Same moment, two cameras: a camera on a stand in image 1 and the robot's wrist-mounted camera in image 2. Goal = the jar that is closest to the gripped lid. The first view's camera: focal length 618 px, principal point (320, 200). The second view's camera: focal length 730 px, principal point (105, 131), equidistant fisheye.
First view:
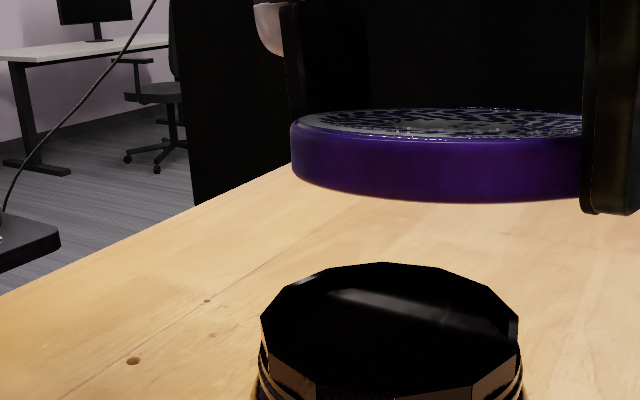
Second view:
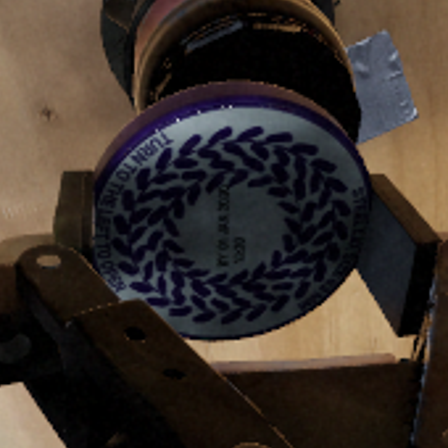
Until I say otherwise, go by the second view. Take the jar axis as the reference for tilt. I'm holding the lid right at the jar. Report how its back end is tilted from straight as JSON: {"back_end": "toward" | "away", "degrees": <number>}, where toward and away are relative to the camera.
{"back_end": "away", "degrees": 6}
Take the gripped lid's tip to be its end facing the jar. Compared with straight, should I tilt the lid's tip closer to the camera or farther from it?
Farther from the camera.
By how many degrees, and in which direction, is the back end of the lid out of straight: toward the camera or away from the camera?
6°, away from the camera
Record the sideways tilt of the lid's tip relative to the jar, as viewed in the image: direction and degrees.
Left, 2°
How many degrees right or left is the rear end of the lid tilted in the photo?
2° right.
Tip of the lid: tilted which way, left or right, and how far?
2° to the left
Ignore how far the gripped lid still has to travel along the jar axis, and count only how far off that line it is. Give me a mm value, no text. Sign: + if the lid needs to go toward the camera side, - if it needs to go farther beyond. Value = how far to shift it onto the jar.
1.3
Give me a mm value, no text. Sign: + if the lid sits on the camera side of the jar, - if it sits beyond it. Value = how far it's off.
-1.3
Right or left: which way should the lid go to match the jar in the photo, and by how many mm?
Right, 13.2 mm
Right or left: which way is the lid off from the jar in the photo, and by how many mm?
Left, 13.2 mm
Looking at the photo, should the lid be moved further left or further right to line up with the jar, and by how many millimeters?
Further right, 13.2 mm
